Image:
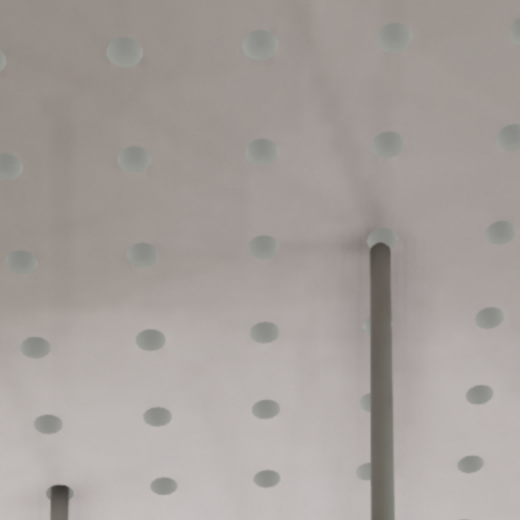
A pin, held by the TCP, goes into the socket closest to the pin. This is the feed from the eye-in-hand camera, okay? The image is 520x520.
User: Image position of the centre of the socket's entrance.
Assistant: (382, 239)
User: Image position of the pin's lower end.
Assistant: (380, 246)
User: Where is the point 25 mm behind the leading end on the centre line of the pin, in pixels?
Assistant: (382, 478)
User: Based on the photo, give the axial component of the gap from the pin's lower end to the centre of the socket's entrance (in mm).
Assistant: 0.8 mm
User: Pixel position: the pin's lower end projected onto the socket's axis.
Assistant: (383, 246)
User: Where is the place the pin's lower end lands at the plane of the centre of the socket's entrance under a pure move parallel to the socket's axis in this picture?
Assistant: (379, 239)
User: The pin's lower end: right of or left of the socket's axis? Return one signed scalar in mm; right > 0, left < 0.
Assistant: -0.3
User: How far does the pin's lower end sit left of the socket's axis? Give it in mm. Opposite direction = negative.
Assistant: 0.3
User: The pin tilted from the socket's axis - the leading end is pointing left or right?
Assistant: right
